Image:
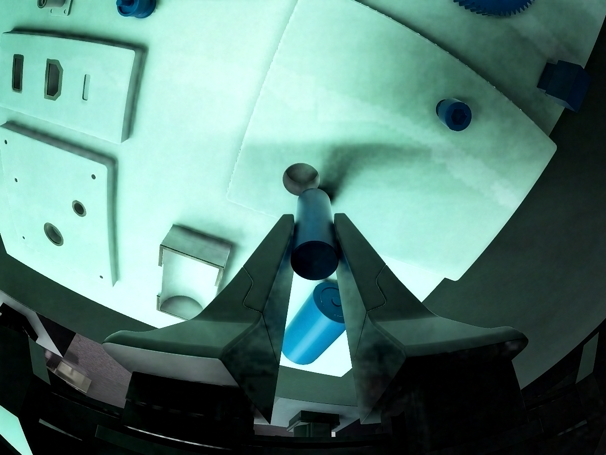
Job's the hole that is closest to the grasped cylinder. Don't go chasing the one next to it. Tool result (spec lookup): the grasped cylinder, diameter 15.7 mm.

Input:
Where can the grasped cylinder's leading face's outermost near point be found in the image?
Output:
[314, 187]
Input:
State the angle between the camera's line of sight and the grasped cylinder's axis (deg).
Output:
22.8°
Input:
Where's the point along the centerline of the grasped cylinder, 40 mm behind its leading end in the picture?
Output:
[314, 247]
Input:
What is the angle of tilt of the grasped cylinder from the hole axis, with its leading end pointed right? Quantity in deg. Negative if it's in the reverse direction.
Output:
-0.1
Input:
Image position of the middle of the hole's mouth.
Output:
[301, 180]
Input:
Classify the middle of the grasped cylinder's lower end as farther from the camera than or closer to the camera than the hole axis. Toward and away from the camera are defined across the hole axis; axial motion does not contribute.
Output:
Farther
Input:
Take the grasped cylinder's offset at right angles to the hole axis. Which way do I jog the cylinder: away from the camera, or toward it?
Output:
toward
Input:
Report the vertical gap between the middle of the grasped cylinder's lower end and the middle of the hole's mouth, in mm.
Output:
1.6 mm
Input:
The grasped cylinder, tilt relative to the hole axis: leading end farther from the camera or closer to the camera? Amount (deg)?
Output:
Farther, 7.5°
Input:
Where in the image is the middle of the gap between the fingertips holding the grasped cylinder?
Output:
[311, 224]
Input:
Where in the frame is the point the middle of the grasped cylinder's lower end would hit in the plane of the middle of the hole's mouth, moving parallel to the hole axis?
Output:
[313, 201]
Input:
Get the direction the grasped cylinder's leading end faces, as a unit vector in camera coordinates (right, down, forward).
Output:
[0.03, -0.46, 0.89]
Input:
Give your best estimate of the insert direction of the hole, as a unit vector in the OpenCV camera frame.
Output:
[0.03, -0.57, 0.82]
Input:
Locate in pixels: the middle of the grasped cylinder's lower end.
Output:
[313, 203]
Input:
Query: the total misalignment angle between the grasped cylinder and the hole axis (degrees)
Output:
7.5°
